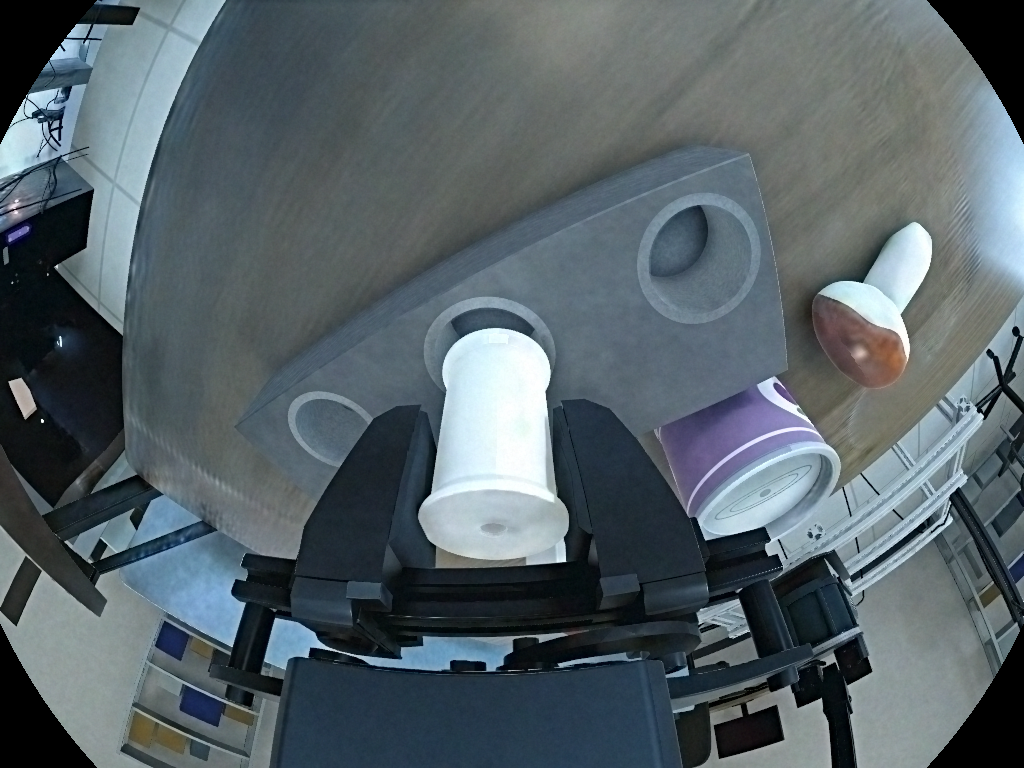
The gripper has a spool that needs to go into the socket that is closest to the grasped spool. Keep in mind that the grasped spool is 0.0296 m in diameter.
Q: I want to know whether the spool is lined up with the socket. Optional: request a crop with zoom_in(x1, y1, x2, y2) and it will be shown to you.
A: zoom_in(310, 260, 640, 590)
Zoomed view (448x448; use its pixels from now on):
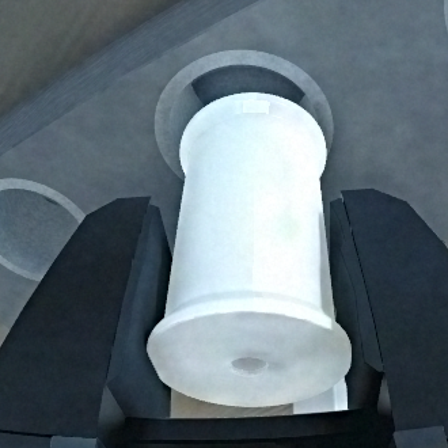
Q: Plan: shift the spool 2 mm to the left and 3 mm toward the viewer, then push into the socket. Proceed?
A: No. Swing the spool's tail end 4.5 degrees toward the viewer, pivoting on its leading end. Then make that move, and slide it straight in.
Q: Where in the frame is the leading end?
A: [253, 153]
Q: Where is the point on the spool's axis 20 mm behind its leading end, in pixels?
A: [251, 225]
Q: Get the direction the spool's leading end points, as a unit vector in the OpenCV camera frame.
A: [-0.02, -0.65, 0.76]
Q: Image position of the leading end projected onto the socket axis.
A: [242, 140]
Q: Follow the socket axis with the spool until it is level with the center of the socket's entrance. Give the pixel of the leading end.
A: [253, 145]
